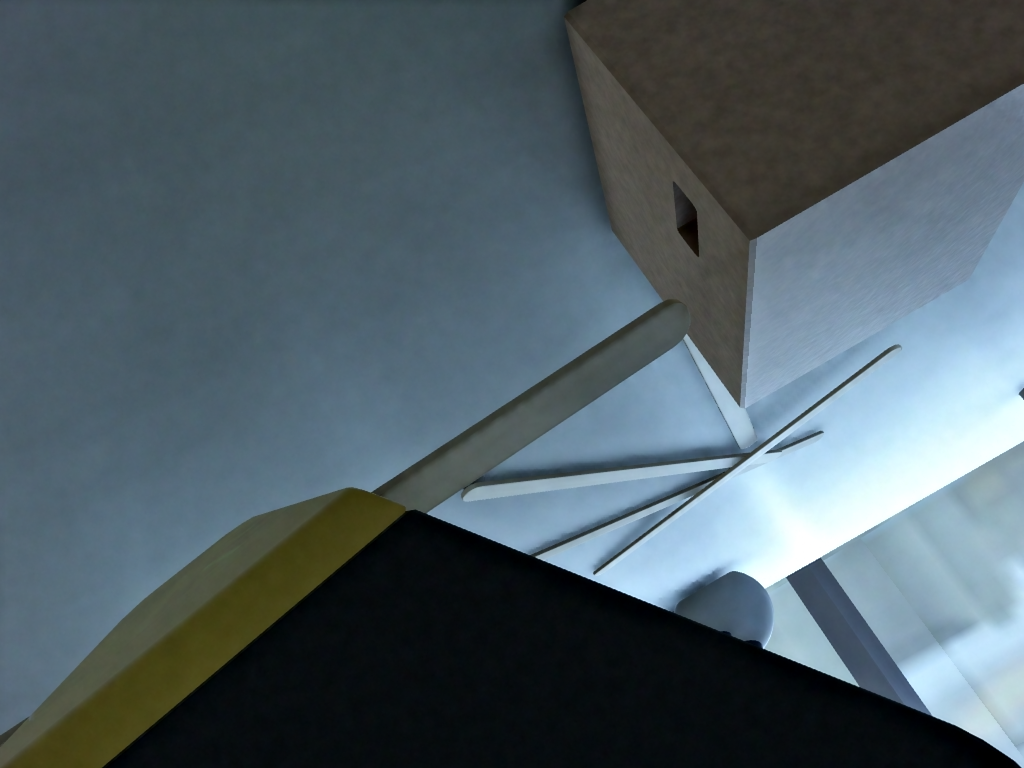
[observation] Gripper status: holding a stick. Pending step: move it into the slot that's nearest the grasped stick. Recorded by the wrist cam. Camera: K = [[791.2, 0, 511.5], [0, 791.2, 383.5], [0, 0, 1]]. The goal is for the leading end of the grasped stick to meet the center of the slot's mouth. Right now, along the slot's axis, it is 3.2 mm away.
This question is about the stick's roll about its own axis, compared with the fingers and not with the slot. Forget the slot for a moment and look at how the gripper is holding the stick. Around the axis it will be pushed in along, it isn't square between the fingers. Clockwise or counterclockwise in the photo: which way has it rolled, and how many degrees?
counterclockwise, 10 degrees
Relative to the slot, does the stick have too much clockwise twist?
No.
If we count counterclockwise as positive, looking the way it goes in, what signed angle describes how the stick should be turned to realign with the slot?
-21°
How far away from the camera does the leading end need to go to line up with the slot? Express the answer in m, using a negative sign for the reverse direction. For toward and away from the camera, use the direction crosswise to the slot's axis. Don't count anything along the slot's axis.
-0.0073
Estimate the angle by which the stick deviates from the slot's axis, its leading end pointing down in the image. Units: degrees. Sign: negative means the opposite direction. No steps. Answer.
-3
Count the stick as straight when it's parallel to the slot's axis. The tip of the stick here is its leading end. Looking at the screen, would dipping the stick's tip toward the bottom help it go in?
Yes
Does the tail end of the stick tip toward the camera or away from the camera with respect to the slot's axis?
toward
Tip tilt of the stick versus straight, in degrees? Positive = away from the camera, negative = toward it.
+11°
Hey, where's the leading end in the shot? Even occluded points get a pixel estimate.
[687, 311]
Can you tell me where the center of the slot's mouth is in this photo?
[686, 220]
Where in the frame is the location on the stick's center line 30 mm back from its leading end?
[476, 451]
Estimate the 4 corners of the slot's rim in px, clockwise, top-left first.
[672, 178], [696, 209], [699, 259], [677, 230]
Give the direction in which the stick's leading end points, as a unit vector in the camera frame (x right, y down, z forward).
[0.82, -0.54, 0.18]
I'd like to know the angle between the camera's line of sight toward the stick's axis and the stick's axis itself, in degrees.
67°
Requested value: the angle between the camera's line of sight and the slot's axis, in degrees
75°
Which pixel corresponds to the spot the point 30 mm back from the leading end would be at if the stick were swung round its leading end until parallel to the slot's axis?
[468, 438]
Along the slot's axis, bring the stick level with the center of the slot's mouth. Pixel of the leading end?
[711, 298]
